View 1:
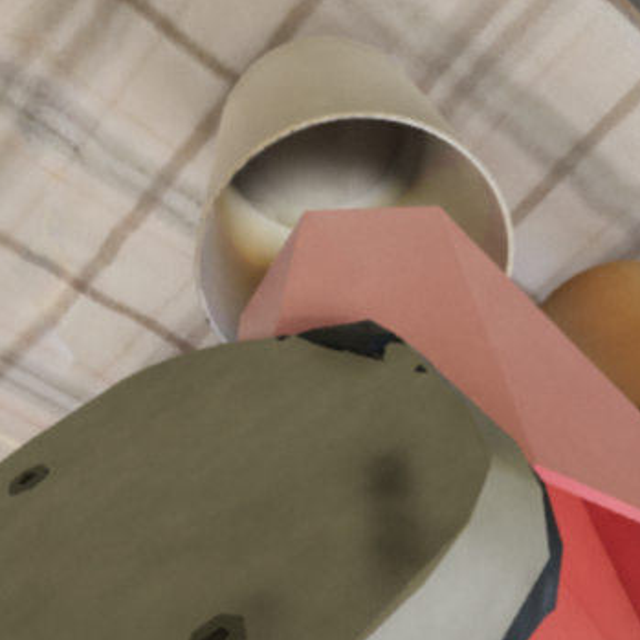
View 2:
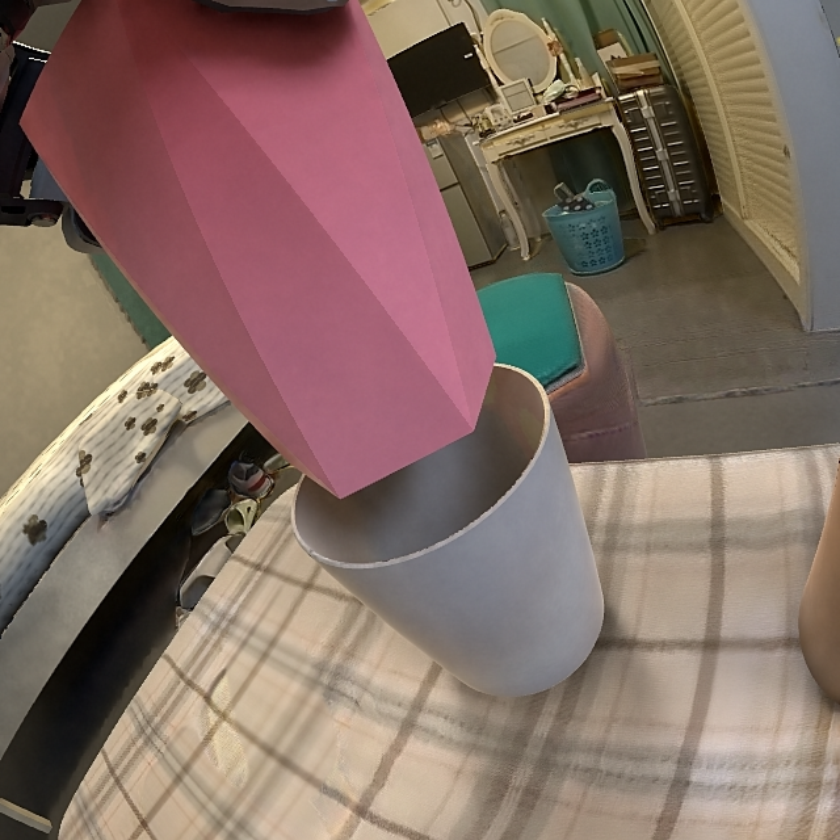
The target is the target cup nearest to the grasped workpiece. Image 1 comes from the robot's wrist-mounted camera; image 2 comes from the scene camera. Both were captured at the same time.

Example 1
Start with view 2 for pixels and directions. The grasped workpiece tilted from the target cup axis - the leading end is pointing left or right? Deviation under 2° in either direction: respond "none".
none
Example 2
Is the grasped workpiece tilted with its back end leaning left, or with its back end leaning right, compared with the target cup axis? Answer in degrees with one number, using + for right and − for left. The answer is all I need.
+1
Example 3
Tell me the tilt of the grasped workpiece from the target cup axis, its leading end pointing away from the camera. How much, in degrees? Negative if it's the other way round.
-2
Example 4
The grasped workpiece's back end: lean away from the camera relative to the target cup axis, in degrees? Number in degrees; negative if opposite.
+2
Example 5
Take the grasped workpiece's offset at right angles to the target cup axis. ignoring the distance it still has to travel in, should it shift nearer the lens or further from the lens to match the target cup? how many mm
further from the lens, 4 mm
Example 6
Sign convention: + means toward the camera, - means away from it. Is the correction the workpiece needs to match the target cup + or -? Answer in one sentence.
The correction is -.
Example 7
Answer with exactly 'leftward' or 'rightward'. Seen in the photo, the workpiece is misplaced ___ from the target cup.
rightward
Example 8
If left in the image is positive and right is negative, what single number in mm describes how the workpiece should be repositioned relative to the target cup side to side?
+1 mm
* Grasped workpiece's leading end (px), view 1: (368,311)
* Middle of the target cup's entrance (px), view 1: (356,267)
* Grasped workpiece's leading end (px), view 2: (390,411)
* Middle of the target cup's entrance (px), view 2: (409,447)
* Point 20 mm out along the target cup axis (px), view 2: (370,385)
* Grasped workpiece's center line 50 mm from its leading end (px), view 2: (277,214)
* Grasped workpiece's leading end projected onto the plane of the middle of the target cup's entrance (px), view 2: (416,452)
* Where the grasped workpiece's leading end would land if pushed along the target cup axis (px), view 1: (361,281)
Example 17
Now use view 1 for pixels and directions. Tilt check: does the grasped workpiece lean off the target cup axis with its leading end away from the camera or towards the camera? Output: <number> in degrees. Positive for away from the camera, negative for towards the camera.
+1
